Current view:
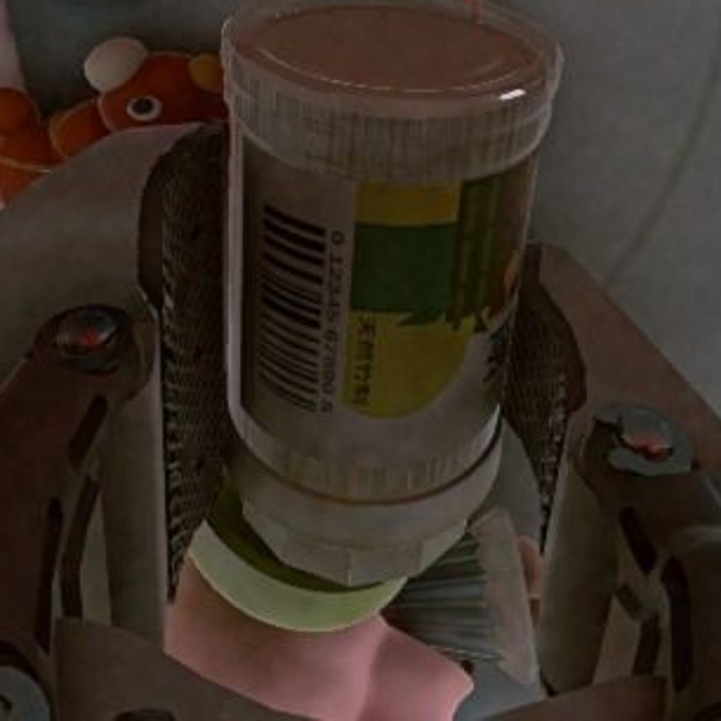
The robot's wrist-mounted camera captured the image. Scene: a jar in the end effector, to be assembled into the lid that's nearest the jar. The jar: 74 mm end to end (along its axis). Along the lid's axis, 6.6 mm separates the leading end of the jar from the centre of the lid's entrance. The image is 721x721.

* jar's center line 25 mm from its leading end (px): (366, 344)
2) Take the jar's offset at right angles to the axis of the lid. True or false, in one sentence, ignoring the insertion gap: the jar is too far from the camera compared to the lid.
False, it is not too far from the camera.
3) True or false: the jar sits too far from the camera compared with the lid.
False
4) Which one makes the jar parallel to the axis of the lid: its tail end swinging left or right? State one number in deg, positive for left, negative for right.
-13
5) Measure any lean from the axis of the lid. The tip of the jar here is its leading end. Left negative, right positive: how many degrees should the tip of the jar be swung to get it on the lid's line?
-13°
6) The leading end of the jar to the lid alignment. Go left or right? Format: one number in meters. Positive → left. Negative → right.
+0.0068
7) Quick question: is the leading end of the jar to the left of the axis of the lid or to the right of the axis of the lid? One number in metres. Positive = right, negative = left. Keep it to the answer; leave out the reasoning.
+0.0068
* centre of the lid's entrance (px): (313, 462)
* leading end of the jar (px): (355, 473)
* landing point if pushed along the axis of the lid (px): (343, 501)
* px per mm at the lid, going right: 6.1
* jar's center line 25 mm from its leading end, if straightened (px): (405, 354)
